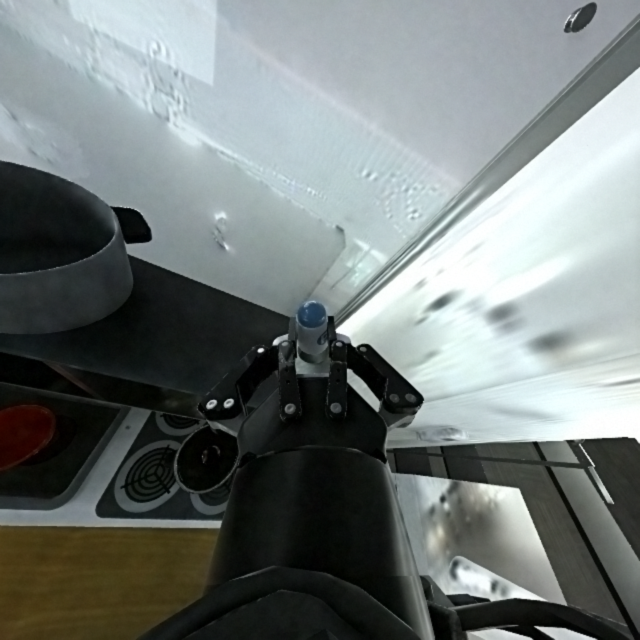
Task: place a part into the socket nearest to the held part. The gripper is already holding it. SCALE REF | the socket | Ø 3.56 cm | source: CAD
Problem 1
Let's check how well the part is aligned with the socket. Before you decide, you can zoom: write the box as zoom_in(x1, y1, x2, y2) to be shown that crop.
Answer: zoom_in(240, 280, 360, 400)
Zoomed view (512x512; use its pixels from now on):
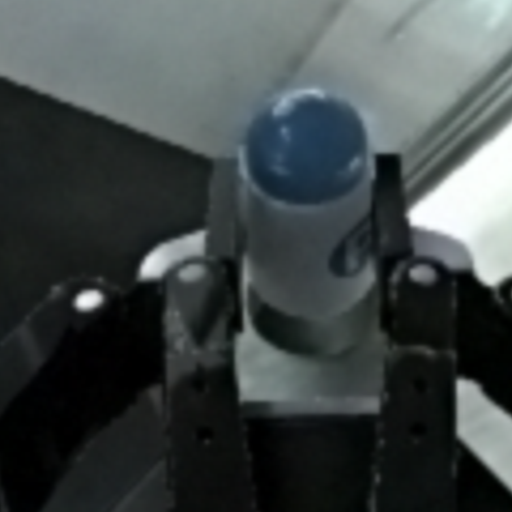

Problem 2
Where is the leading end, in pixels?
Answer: (312, 263)

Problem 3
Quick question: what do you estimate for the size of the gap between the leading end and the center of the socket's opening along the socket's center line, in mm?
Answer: 6.3

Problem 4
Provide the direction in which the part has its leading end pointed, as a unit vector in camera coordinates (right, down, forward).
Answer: [0.00, 0.62, 0.79]

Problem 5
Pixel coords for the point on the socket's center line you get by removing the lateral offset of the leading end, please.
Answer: (312, 283)

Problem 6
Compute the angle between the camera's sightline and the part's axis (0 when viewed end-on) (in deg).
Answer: 31.7

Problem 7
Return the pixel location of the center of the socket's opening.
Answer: (312, 298)

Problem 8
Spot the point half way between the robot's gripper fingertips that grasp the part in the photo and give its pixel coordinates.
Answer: (309, 186)

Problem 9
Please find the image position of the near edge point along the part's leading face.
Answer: (313, 320)

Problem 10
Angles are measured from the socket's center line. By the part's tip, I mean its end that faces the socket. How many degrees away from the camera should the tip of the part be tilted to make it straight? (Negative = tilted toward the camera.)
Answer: -5.8°

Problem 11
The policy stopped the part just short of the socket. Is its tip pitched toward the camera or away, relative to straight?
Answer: Its tip is pitched away from the camera.

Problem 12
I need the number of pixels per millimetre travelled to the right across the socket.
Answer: 3.8

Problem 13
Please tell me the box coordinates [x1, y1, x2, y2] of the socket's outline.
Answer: [246, 245, 380, 356]

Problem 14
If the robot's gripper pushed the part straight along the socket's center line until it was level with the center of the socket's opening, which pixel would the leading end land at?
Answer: (312, 277)

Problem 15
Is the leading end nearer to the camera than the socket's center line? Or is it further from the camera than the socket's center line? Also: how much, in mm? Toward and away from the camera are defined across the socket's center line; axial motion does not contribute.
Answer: 6.8 mm further

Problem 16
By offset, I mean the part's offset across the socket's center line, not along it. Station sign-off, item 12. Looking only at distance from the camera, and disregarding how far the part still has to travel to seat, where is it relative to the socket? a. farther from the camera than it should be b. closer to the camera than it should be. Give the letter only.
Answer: a

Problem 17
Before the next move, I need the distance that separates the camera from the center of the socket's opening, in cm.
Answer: 22.2 cm

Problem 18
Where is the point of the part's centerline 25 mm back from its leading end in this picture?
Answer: (309, 208)
